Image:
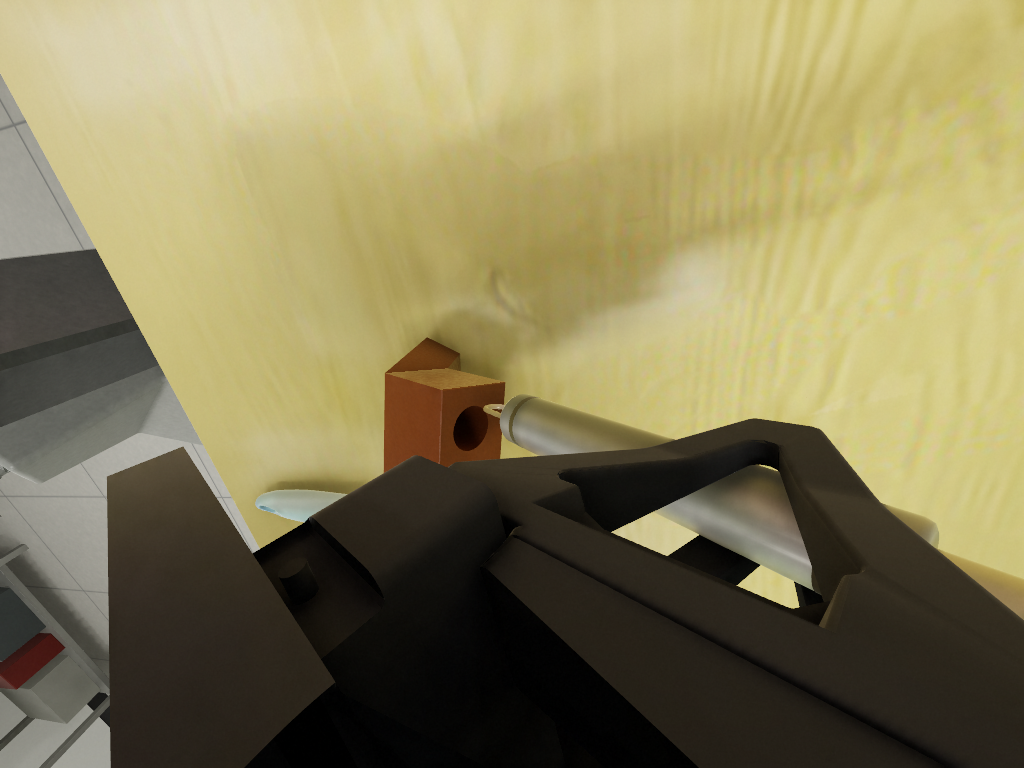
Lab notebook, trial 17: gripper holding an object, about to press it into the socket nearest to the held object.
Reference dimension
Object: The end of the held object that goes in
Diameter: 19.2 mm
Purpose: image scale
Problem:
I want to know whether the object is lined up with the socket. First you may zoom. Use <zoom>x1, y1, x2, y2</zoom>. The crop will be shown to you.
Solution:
<zoom>430, 270, 660, 500</zoom>
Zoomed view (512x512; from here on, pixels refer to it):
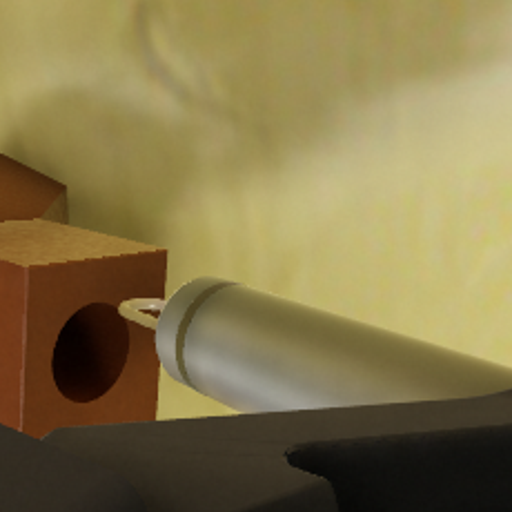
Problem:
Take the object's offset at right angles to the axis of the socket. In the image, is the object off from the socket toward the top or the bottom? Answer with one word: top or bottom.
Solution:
top
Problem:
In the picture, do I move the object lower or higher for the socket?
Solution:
Move it lower in the picture.
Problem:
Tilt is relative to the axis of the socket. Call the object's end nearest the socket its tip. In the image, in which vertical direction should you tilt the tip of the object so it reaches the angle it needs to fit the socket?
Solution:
Down
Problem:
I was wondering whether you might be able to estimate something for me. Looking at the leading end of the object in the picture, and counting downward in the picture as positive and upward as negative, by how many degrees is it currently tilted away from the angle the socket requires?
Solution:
-3°
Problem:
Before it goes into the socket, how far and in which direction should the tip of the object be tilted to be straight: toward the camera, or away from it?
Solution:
12° toward the camera
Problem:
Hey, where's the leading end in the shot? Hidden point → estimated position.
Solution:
(133, 303)
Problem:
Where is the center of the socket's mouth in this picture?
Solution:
(92, 352)
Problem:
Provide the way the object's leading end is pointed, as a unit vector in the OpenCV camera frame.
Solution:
[-0.58, -0.17, 0.80]
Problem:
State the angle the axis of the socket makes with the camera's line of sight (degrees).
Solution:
46
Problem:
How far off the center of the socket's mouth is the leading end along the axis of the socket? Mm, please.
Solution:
9.1 mm
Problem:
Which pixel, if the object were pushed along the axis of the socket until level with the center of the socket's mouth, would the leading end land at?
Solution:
(100, 293)
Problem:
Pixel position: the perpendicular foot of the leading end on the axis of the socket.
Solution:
(124, 364)
